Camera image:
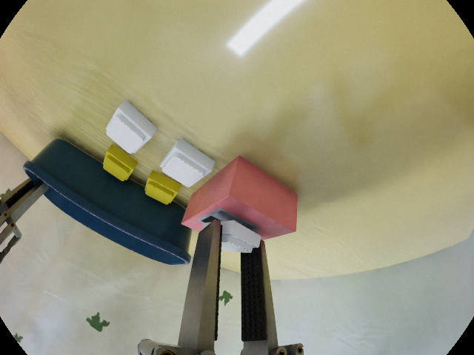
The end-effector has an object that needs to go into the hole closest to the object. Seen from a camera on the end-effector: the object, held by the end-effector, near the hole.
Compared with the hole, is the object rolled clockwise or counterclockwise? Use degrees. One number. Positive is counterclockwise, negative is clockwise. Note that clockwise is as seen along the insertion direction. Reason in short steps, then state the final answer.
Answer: Across its leading end, its midline runs from (217, 221) to (245, 236)
Matched to the hole, that would run from (214, 221) to (248, 236)
So it's rolled about 13° clockwise
Answer: -13

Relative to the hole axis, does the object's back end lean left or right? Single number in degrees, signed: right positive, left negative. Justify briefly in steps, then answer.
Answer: Leading end at (232, 229)
10 mm back along its center line: (229, 242)
If it were straight, that would be at (229, 242)
The difference has a component of 0.2 px left
At about 1.39 px/mm, that's 0.2 / 1.39 = 0.1 mm
Its back end leans asin(0.1 / 10) = 1° that way, so its leading end points right
Answer: -1

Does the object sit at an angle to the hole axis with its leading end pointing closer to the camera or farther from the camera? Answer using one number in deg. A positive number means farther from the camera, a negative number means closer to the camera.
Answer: -4

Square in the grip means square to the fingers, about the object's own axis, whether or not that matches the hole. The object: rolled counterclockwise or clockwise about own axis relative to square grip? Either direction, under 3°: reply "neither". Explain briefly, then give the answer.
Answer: Across its leading end, its midline runs from (217, 221) to (245, 236)
Square in the fingers, that would run from (214, 221) to (248, 236)
So it's rolled about 12° clockwise
Answer: Clockwise
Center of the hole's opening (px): (227, 224)
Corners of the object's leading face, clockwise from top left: (203, 222), (233, 219), (261, 235), (231, 236)
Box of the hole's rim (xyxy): [200, 210, 256, 235]
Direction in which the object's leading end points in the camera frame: [0.22, -0.82, 0.53]
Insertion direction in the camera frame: [0.19, -0.78, 0.59]
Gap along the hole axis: 4.7 mm
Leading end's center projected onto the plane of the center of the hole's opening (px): (233, 224)
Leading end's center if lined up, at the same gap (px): (226, 230)
